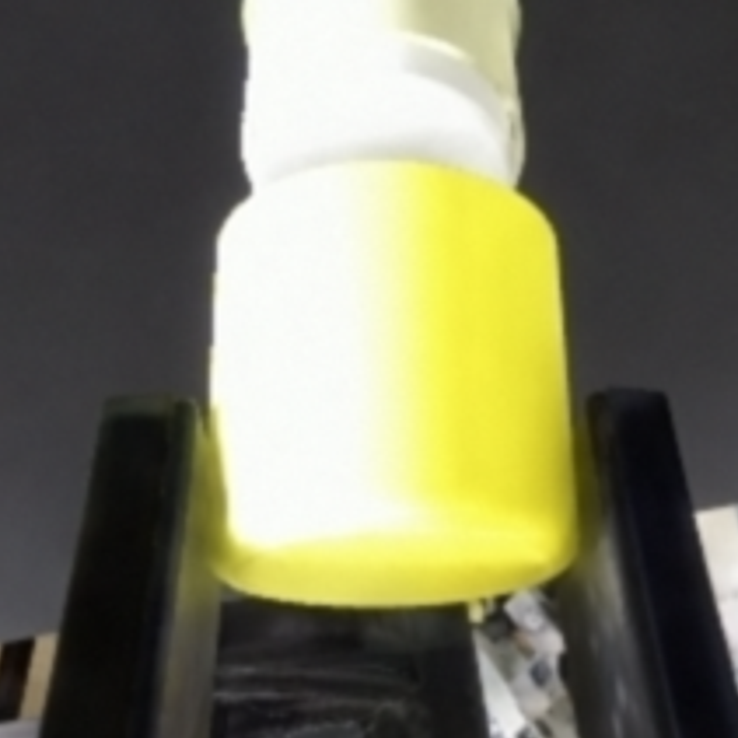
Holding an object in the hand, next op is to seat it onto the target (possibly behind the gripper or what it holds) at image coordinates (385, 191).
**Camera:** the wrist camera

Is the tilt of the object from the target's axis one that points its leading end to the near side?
Yes
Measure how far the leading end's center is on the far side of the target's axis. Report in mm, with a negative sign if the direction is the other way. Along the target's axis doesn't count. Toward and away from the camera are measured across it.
3
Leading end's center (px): [389, 261]
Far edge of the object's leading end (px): [390, 336]
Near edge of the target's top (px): [383, 75]
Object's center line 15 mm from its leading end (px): [391, 412]
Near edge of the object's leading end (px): [387, 158]
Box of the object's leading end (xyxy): [217, 159, 555, 335]
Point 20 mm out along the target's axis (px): [387, 358]
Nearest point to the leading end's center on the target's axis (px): [386, 239]
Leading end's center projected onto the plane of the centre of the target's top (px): [388, 213]
